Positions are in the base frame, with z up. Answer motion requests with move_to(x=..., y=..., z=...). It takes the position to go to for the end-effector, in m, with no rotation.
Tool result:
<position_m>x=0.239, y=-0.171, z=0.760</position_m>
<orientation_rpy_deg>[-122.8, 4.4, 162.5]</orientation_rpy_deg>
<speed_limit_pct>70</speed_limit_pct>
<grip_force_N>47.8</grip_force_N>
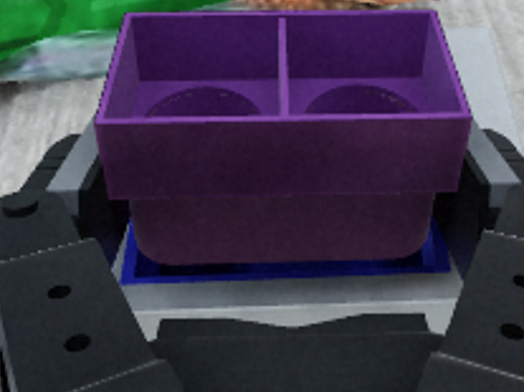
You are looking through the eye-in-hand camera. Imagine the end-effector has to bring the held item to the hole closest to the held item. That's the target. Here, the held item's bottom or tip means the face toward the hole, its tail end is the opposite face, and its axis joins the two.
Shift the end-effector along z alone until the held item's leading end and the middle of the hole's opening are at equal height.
move_to(x=0.239, y=-0.171, z=0.750)

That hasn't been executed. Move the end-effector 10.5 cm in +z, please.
move_to(x=0.239, y=-0.171, z=0.865)
